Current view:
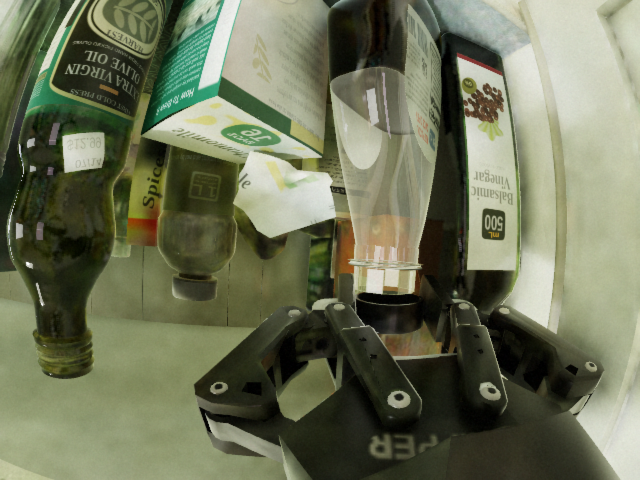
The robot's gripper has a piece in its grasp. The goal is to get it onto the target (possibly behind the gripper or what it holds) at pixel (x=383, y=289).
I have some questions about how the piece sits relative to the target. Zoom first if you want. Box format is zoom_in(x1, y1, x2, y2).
zoom_in(330, 240, 470, 380)
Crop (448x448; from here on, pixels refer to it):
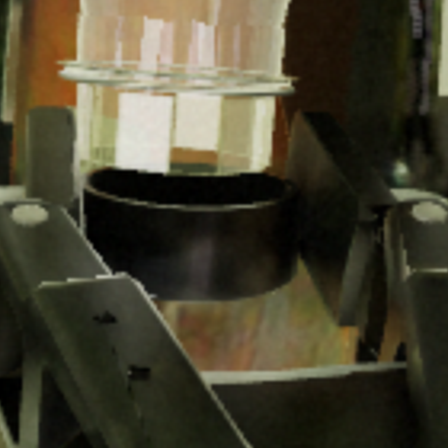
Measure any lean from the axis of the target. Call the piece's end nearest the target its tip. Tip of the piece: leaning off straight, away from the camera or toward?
Toward
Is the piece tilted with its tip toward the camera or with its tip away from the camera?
It's tilted 3° with its tip toward the camera.
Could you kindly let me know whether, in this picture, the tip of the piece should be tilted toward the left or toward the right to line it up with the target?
The tip should be tilted toward the right.
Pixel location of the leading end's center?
(188, 181)
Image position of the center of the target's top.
(170, 159)
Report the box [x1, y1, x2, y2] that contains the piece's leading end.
[75, 159, 300, 209]
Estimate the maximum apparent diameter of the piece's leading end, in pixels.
225 px
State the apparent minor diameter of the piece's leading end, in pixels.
50 px
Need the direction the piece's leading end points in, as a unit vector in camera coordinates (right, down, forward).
[0.01, -1.00, -0.03]
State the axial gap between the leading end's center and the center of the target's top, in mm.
3.5 mm
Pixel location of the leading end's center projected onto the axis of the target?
(168, 179)
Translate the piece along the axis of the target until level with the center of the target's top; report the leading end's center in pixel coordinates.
(190, 160)
